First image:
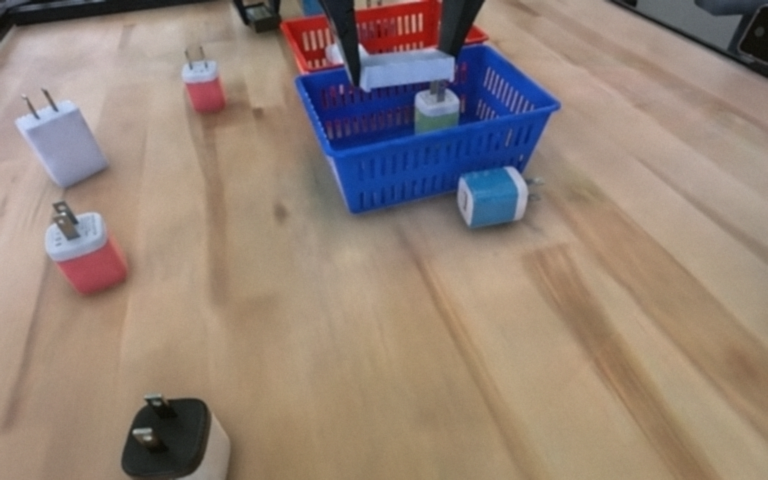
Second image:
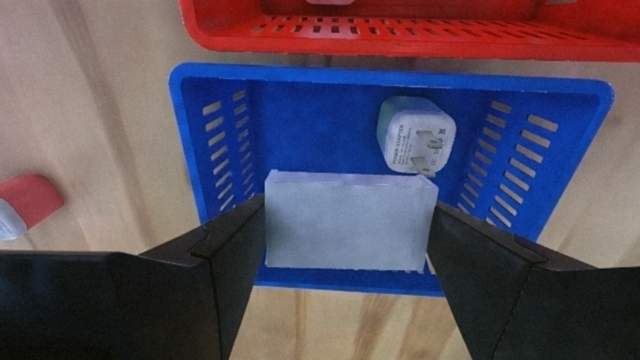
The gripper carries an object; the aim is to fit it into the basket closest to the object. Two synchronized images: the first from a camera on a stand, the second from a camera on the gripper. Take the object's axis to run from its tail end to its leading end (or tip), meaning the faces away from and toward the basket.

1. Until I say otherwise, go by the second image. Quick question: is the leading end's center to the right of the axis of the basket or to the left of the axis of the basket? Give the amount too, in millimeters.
10.4 mm left
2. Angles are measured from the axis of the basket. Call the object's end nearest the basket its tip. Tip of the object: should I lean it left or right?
Right.
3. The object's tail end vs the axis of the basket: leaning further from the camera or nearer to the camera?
nearer
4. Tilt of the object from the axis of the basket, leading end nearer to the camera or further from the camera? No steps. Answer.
further
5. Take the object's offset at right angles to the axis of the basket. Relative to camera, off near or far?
Near
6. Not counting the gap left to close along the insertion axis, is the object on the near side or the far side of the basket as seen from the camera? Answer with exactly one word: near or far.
near
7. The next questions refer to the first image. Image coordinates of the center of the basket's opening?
(419, 90)
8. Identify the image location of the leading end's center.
(402, 80)
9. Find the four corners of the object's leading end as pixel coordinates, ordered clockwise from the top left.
(353, 80), (434, 70), (453, 81), (366, 92)
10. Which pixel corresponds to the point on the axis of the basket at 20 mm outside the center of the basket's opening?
(420, 60)
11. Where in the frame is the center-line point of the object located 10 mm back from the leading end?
(402, 65)
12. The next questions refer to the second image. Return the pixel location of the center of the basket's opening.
(369, 207)
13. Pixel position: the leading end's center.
(344, 211)
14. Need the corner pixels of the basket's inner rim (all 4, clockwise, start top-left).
(176, 75), (607, 93), (498, 296), (220, 279)
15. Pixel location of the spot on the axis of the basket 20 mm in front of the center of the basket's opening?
(375, 239)
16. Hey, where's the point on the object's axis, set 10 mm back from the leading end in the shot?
(347, 223)
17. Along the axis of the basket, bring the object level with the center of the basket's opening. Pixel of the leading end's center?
(344, 201)
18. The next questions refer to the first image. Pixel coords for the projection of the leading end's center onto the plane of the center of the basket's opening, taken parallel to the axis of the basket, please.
(402, 91)
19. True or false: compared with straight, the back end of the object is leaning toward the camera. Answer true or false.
false
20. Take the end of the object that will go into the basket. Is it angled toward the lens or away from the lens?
Toward the lens
